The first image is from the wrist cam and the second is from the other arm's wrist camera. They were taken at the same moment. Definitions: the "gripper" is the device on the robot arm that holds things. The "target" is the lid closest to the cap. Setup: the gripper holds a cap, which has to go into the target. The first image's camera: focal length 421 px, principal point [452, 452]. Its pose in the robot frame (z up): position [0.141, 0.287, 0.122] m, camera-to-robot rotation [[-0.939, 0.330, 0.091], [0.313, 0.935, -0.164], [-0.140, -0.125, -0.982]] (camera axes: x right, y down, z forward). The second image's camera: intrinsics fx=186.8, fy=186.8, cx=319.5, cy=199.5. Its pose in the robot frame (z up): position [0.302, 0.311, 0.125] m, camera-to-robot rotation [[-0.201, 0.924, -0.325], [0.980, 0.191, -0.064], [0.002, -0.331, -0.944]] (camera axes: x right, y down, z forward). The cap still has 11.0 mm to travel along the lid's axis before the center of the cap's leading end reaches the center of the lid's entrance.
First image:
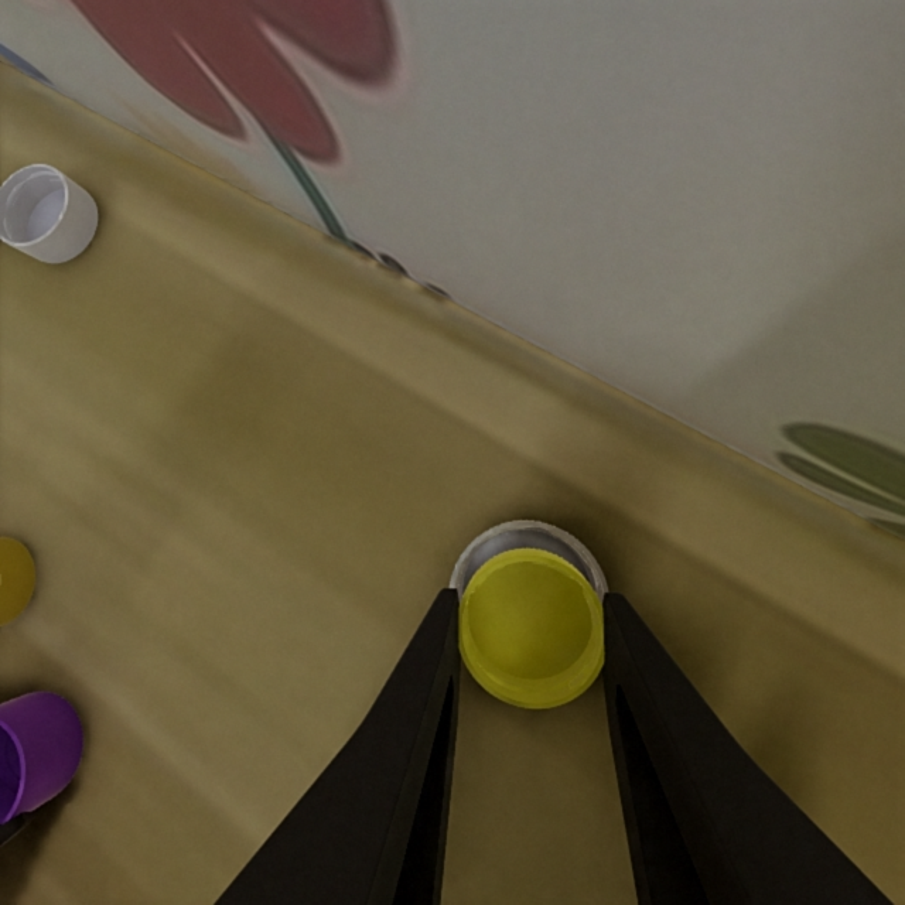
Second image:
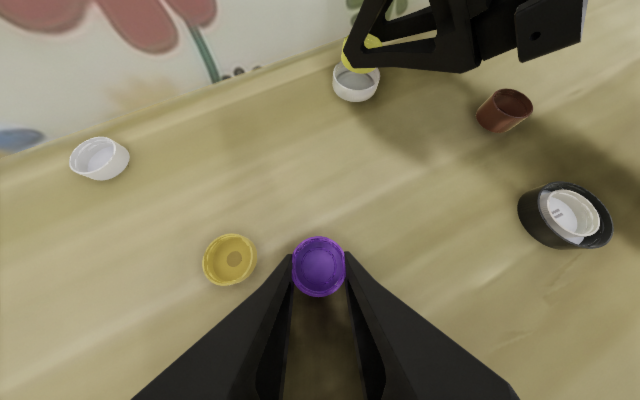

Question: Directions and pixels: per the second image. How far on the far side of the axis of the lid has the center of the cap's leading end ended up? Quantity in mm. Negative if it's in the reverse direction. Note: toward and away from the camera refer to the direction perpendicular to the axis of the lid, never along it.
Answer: 0
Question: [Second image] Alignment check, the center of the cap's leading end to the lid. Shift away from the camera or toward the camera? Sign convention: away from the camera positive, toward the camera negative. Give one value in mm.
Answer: 0
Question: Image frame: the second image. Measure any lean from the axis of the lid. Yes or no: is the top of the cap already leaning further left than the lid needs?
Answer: no
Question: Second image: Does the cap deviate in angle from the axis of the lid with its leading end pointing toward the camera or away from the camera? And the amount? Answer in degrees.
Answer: Away, 1.3 deg
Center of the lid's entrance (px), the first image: [527, 601]
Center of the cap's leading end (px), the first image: [528, 614]
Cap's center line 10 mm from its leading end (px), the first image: [530, 630]
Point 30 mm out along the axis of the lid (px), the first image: [532, 639]
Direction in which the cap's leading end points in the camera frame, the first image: [0.14, 0.06, 0.99]
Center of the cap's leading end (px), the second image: [359, 60]
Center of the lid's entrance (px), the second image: [356, 73]
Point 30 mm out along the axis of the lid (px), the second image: [364, 31]
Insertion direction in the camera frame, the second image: [0.00, 0.33, 0.94]
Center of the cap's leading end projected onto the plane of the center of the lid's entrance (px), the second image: [356, 73]
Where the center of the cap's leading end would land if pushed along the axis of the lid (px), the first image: [526, 603]
